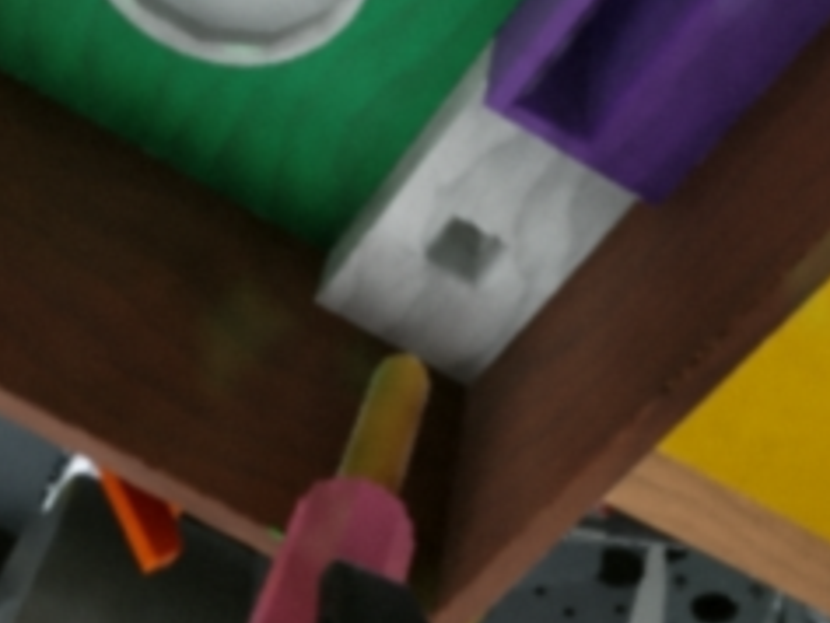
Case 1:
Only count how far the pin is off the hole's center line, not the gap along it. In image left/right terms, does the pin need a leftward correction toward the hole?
No
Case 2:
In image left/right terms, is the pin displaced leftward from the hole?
Yes
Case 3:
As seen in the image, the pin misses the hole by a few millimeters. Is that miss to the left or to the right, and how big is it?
To the left, 5 mm
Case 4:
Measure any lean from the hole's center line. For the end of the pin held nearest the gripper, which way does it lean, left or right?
left
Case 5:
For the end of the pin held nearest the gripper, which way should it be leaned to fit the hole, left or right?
right
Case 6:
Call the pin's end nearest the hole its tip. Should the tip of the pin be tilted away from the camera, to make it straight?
No
